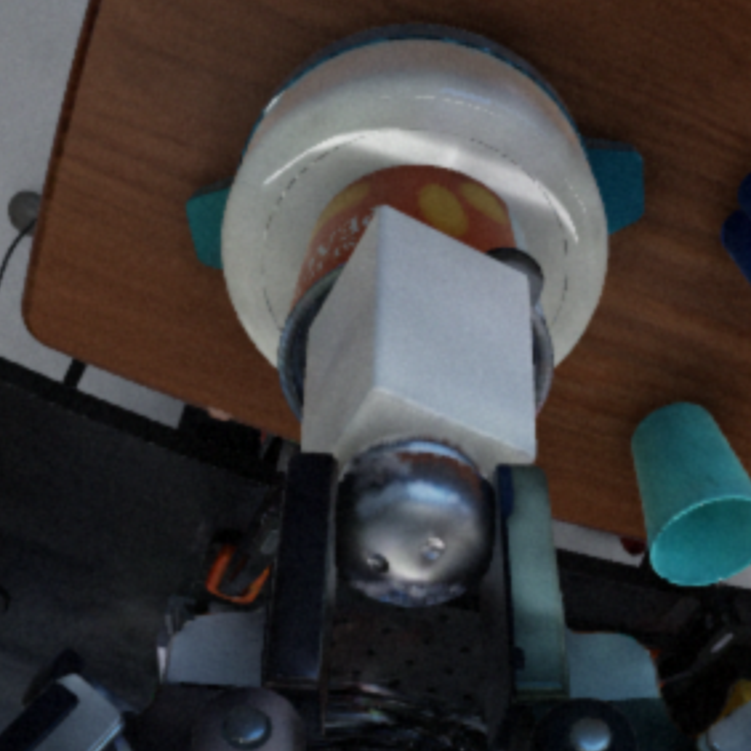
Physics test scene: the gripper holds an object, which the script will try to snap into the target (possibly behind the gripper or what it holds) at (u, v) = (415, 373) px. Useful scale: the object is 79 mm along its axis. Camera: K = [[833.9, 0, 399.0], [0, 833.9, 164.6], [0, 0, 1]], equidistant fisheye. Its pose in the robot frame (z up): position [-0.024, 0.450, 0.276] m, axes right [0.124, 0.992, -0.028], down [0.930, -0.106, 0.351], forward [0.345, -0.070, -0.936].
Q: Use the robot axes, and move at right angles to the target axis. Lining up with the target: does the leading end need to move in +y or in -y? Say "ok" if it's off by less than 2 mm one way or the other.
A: -y

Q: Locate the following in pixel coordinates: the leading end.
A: (416, 303)

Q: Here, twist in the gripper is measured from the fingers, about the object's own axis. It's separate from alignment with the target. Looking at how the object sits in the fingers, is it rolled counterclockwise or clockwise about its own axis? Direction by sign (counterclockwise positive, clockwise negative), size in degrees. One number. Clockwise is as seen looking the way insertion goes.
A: -24

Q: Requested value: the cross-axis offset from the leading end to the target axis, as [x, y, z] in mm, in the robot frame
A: [22.2, -2.9, 0.0]

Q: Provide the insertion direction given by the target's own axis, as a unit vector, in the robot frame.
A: [0.00, 0.00, -1.00]

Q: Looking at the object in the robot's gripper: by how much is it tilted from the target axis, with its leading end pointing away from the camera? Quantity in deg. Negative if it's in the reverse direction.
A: 2

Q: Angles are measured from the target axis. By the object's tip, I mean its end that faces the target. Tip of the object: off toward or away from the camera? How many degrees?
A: Away, 2°

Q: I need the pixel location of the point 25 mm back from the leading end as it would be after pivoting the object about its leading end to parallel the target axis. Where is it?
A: (415, 370)

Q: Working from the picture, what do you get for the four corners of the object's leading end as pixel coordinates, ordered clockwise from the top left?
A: (381, 200), (529, 274), (448, 395), (307, 330)

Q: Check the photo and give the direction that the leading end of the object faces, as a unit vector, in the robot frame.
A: [0.03, -0.01, -1.00]

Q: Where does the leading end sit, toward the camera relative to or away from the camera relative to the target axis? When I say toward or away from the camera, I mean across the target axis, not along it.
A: toward

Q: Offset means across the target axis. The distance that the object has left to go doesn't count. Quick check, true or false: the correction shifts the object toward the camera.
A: False

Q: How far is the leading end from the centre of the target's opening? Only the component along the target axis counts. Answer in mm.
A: 5.9 mm

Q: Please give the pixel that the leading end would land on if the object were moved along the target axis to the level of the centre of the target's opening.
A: (416, 290)

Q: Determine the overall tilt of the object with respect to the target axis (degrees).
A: 2
